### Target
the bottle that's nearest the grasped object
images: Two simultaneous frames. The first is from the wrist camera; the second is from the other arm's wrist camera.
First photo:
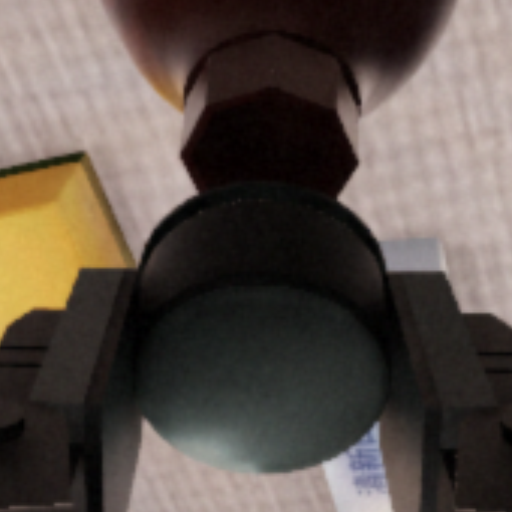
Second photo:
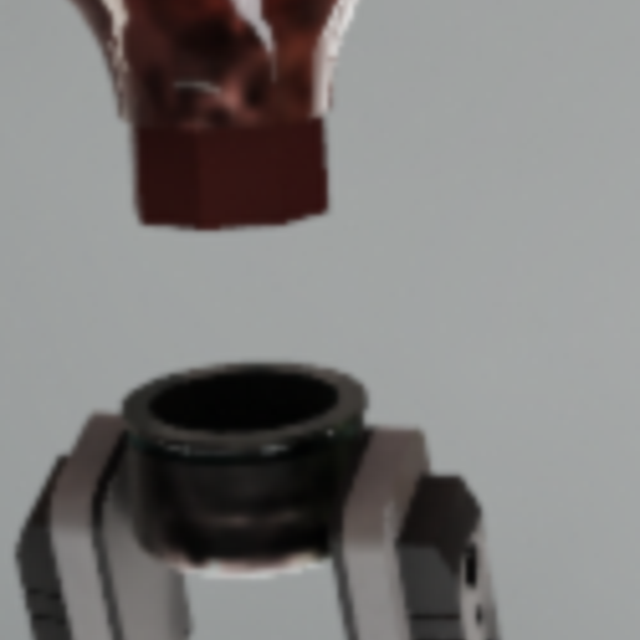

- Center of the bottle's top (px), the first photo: [268, 159]
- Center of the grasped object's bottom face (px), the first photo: [262, 282]
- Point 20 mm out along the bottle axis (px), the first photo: [264, 261]
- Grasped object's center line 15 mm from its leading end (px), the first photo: [260, 369]
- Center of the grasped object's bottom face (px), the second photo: [244, 401]
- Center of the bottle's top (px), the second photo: [232, 211]
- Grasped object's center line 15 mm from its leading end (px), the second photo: [252, 515]
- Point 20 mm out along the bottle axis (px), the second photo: [242, 372]
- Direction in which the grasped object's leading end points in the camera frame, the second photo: [0.00, -0.94, -0.34]
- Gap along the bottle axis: 23.5 mm
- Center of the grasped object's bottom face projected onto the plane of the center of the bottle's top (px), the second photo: [232, 211]
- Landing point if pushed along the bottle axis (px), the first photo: [267, 160]
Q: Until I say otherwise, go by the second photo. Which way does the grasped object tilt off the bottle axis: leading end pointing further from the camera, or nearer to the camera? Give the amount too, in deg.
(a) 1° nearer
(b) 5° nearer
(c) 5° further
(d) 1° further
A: b
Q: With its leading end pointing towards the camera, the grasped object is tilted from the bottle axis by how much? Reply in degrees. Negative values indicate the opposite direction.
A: 5
